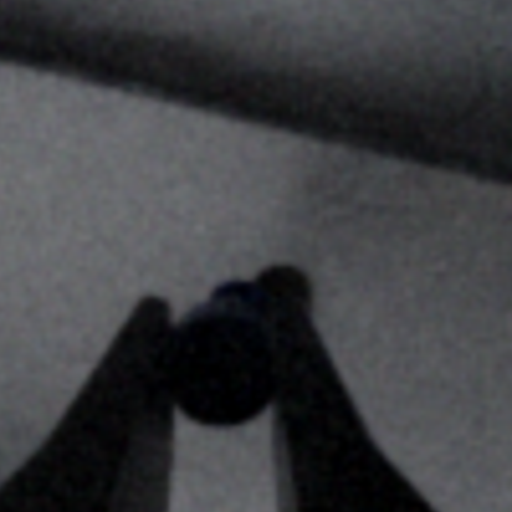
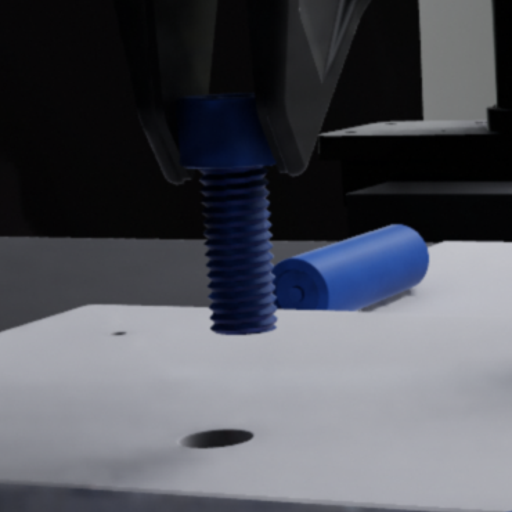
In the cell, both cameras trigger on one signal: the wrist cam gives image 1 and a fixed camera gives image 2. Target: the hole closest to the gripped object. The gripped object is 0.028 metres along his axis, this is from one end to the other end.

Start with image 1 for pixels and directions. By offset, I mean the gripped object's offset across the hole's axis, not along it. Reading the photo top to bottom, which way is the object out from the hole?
Toward the top
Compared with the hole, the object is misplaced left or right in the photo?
Left
